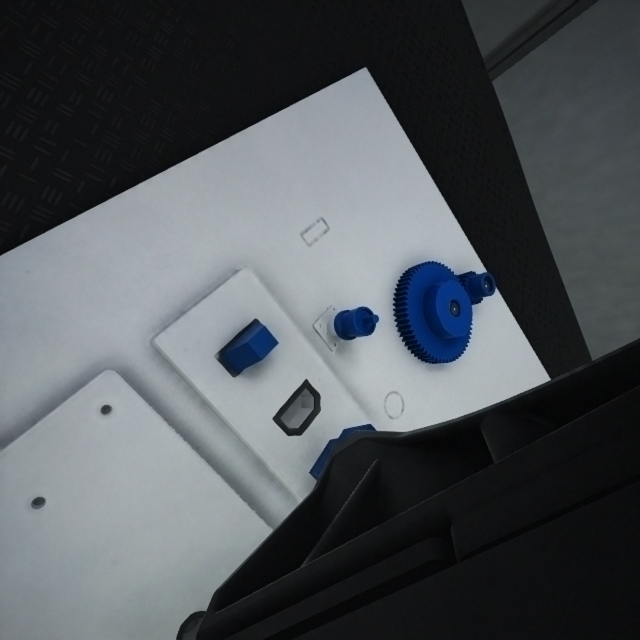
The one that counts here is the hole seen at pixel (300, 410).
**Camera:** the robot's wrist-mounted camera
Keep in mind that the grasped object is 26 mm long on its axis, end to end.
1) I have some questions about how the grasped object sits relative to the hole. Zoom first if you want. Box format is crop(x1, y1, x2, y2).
crop(210, 380, 420, 590)
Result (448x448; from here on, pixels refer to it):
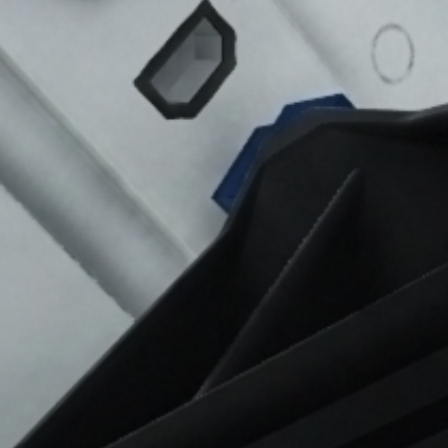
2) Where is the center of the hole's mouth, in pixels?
(193, 64)
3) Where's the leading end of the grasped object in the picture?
(248, 175)
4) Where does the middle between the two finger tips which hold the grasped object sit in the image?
(318, 151)
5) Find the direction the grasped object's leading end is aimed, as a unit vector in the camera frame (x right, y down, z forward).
[-0.56, 0.35, 0.75]
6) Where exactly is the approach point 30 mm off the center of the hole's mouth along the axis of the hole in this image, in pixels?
(282, 71)
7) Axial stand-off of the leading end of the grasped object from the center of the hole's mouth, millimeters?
12.7 mm
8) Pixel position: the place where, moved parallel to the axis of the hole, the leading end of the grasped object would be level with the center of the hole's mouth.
(212, 166)
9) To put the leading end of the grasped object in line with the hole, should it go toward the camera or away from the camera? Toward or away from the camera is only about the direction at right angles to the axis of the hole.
Toward
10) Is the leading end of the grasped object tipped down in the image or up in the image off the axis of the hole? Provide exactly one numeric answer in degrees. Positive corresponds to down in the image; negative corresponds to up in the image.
+11.6
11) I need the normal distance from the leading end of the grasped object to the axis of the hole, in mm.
20.6 mm
